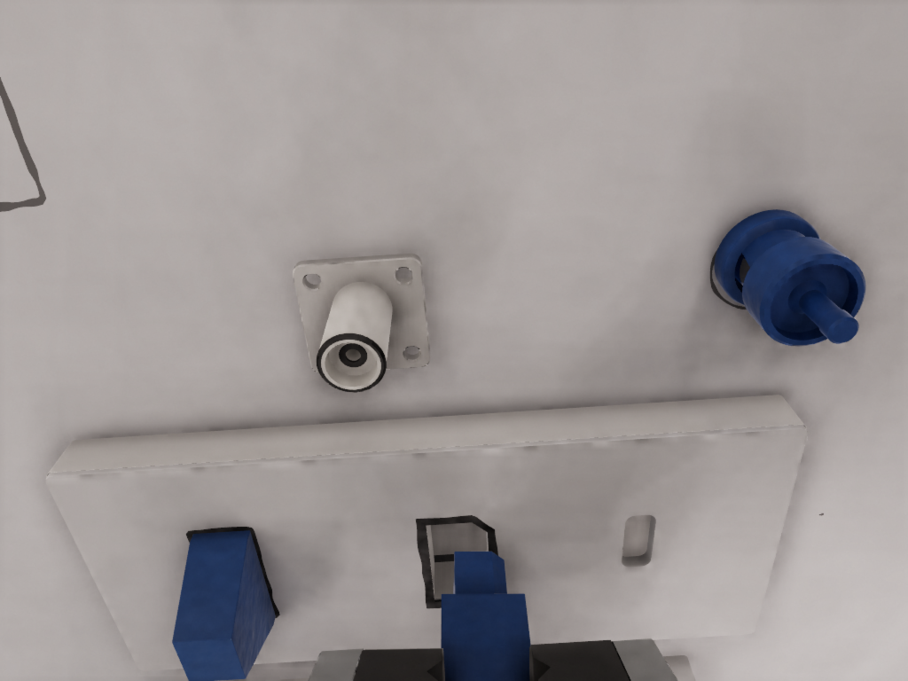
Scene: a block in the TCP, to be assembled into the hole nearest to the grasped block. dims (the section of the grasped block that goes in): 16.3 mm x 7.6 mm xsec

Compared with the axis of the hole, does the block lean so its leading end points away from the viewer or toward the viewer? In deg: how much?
Toward, 4°
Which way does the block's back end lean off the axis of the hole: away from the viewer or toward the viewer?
Away
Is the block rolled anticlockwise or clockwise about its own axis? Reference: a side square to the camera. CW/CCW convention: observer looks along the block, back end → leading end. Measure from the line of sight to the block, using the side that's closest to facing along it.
Clockwise
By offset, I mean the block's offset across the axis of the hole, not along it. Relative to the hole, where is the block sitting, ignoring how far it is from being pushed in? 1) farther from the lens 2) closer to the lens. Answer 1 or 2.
2
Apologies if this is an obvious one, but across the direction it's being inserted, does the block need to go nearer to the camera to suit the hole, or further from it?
further
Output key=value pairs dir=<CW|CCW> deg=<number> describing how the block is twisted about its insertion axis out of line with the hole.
dir=CW deg=4
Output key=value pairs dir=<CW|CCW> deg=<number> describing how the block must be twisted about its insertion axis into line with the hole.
dir=CCW deg=4
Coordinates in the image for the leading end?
[477, 584]
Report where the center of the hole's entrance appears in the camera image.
[459, 563]
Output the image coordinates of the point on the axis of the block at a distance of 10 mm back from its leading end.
[480, 644]
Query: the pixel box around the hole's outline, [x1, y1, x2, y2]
[426, 523, 489, 601]
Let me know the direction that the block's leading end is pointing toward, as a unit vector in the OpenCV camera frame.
[-0.01, -0.57, 0.82]
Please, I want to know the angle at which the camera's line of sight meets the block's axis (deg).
55°
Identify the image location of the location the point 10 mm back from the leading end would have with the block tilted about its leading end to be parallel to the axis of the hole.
[481, 641]
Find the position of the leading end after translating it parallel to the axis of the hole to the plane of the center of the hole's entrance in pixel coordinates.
[476, 559]
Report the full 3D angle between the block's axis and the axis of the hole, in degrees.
4°
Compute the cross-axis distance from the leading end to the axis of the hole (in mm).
3 mm
